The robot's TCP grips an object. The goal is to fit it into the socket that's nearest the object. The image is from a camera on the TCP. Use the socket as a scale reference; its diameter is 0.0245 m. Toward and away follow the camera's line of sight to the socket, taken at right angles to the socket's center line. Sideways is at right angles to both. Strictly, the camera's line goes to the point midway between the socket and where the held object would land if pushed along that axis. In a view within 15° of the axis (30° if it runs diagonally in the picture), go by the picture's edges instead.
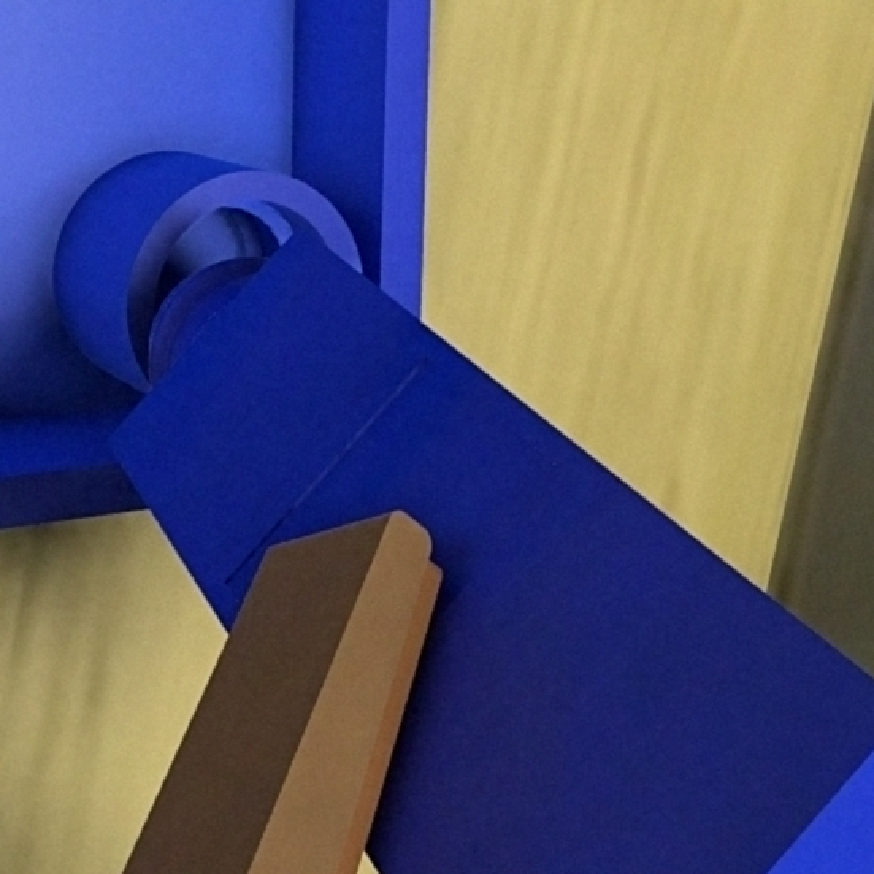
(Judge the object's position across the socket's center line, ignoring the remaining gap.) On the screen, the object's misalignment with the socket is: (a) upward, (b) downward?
(b) downward
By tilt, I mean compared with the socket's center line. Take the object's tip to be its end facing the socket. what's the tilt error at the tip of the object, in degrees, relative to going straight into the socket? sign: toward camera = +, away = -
-4°
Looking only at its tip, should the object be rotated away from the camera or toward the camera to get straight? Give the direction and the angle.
Toward the camera, 4°
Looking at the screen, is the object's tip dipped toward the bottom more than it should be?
No
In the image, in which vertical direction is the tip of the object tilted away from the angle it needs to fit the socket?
Up
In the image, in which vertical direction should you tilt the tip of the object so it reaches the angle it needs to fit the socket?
Down
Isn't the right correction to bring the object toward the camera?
No
